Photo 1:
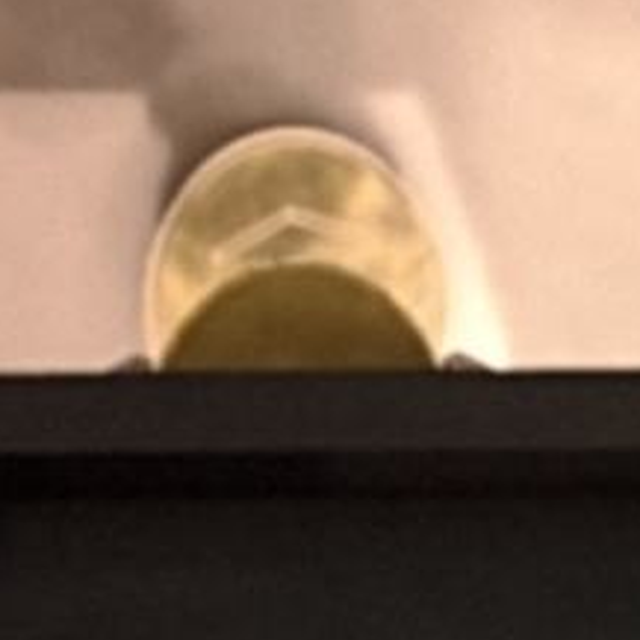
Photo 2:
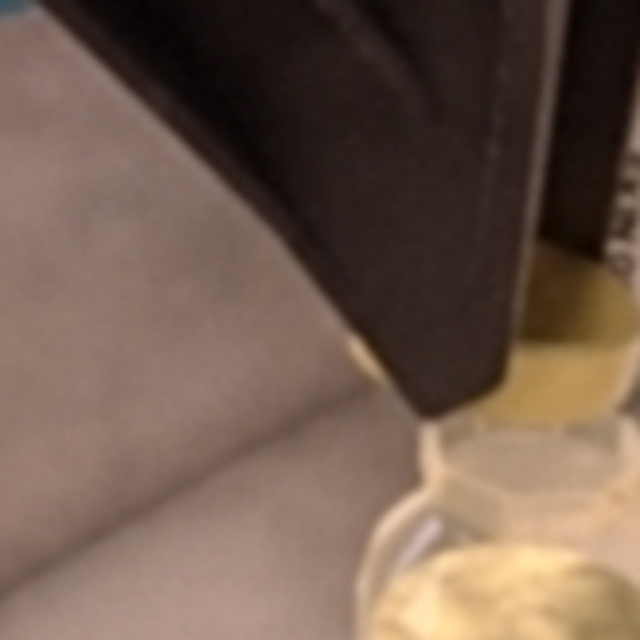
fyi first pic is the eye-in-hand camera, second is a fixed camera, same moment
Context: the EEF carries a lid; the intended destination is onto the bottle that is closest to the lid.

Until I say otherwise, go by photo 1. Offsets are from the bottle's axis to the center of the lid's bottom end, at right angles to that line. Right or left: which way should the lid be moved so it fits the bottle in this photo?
right
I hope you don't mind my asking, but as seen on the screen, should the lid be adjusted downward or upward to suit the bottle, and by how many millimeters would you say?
Upward, 7 mm
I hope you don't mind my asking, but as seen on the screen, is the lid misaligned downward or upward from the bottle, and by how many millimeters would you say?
Downward, 7 mm
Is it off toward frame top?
No
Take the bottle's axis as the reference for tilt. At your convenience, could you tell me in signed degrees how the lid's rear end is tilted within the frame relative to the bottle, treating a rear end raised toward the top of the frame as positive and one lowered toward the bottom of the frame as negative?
+8°
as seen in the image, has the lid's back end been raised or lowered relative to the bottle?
it's been raised.
